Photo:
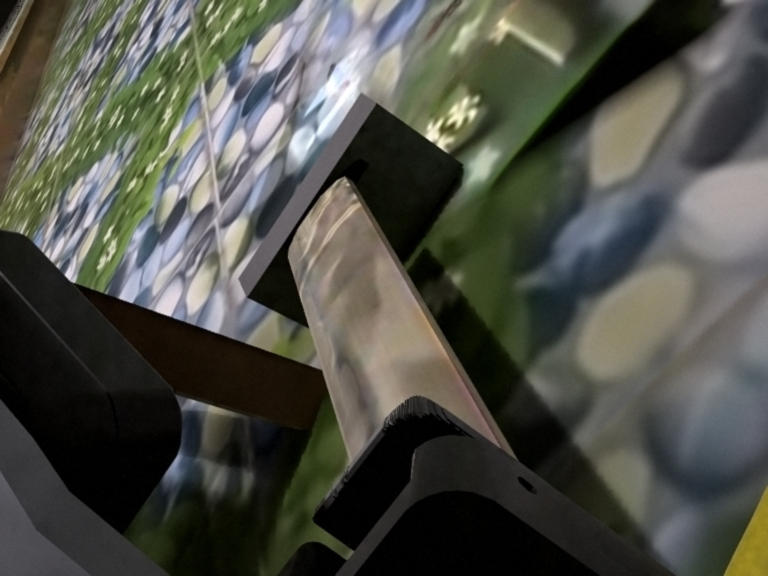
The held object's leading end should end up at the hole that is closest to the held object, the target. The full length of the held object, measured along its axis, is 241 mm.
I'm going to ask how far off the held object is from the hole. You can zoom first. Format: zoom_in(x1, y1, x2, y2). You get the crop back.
zoom_in(210, 80, 570, 440)
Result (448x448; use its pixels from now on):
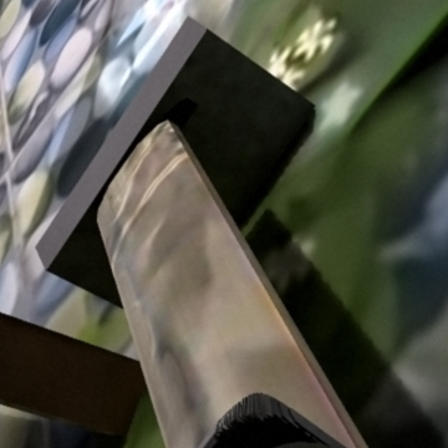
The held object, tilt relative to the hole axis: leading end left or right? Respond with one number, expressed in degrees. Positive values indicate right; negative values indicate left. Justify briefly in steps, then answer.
Leading end at (132, 171)
50 mm back along its center line: (154, 222)
If it were straight, that would be at (172, 221)
The difference has a component of 17.6 px left
At about 2.95 px/mm, that's 17.6 / 2.95 = 6.0 mm
Its back end leans asin(6.0 / 50) = 7° that way, so its leading end points right
So: 7
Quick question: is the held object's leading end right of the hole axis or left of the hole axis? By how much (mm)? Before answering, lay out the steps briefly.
Leading end at (132, 171), hole at (152, 151)
Gap along the axis ≈ 4.1 mm
Pushed straight in, it lands at (129, 167)
Its miss has a component of 23.3 px left
Scale that way ≈ 2.6 px/mm
Offset = 23.3 / 2.6 = 9.0 mm
So: left, 9.0 mm
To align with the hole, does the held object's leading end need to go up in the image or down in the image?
up
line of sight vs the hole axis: 25 deg
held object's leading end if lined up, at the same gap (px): (155, 154)
